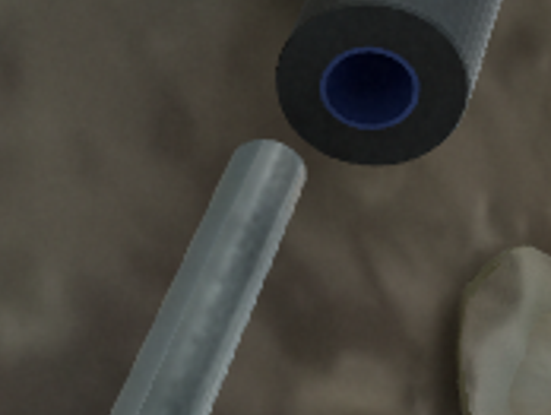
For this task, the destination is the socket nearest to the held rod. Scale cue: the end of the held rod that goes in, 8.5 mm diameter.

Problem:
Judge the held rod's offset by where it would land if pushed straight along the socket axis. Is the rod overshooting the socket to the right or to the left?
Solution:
left

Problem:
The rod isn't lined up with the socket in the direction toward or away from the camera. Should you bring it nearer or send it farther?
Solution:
Nearer

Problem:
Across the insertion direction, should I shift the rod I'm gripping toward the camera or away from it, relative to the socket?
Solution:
I should shift it toward the camera.
